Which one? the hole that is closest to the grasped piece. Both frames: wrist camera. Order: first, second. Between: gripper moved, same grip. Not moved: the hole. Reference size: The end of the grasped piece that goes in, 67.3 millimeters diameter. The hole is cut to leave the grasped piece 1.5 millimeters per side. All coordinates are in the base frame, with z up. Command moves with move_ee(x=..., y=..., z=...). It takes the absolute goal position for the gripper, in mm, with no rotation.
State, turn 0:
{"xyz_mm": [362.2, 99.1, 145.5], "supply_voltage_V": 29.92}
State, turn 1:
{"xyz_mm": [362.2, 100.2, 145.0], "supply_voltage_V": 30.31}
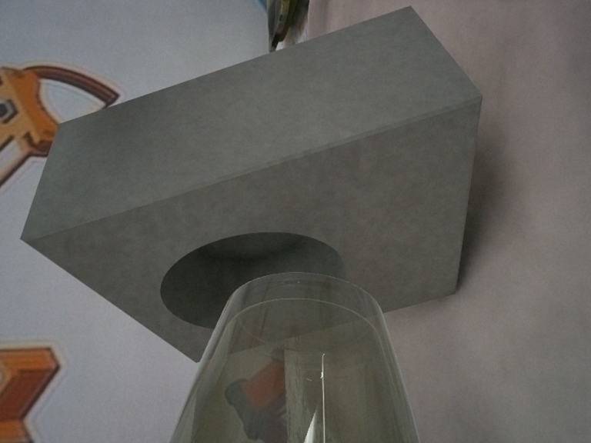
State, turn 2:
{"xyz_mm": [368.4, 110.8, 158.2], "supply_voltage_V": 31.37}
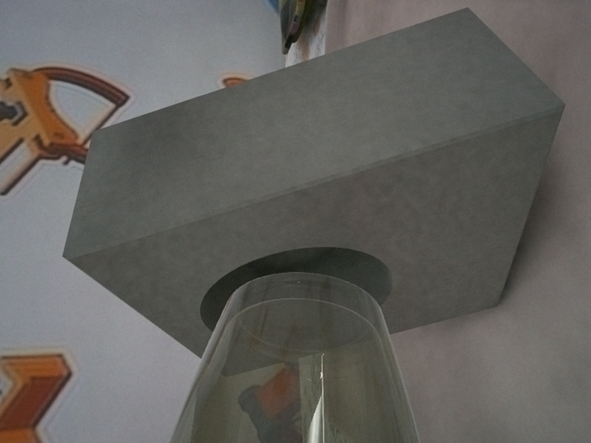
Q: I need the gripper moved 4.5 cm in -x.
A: move_ee(x=323.4, y=110.8, z=158.2)
